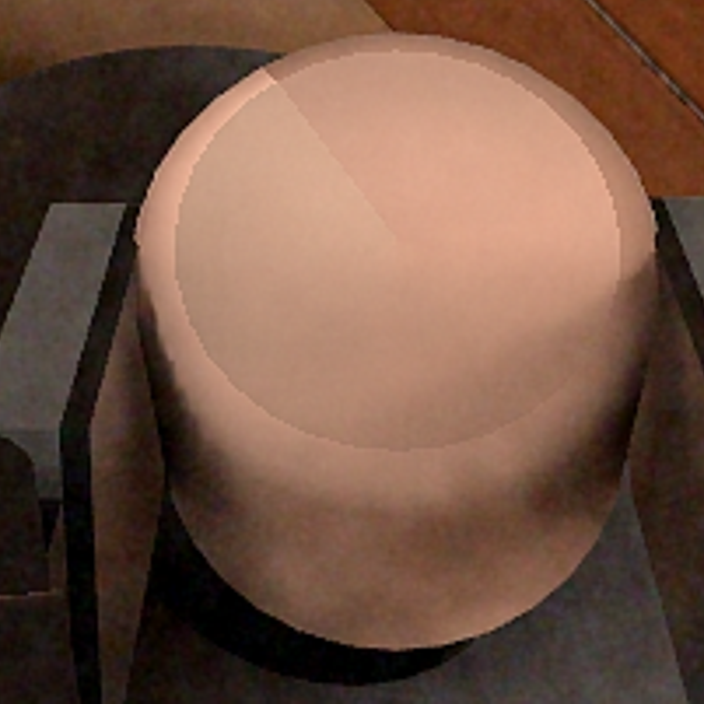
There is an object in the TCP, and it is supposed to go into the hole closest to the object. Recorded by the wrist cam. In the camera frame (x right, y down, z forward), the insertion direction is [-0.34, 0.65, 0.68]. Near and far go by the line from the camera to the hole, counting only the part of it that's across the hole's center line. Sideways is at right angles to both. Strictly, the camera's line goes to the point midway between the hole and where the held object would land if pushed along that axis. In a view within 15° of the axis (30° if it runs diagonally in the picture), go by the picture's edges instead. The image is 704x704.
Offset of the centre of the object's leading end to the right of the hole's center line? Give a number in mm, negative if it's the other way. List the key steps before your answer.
Leading end at (393, 416), hole at (316, 463)
Gap along the axis ≈ 8.3 mm
Pushed straight in, it lands at (353, 473)
Its miss has a component of 36.6 px right
Scale that way ≈ 13.52 px/mm
Offset = 36.6 / 13.52 = 2.7 mm
So: +2.7

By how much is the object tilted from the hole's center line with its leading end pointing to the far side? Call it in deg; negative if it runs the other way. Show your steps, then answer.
Leading end at (393, 416)
20 mm back along its center line: (396, 294)
If it were straight, that would be at (500, 263)
The difference has a component of 70.5 px to the near side
At about 11.49 px/mm, that's 70.5 / 11.49 = 6.1 mm
Its top leans asin(6.1 / 20) = 18° that way, so its leading end points to the far side
So: +18

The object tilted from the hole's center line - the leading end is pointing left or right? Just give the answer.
right

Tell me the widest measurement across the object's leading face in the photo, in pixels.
467 px

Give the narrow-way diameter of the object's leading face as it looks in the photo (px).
437 px

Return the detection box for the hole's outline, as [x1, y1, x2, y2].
[91, 268, 528, 683]

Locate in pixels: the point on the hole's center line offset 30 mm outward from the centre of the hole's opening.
(468, 236)

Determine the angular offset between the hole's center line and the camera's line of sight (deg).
36°
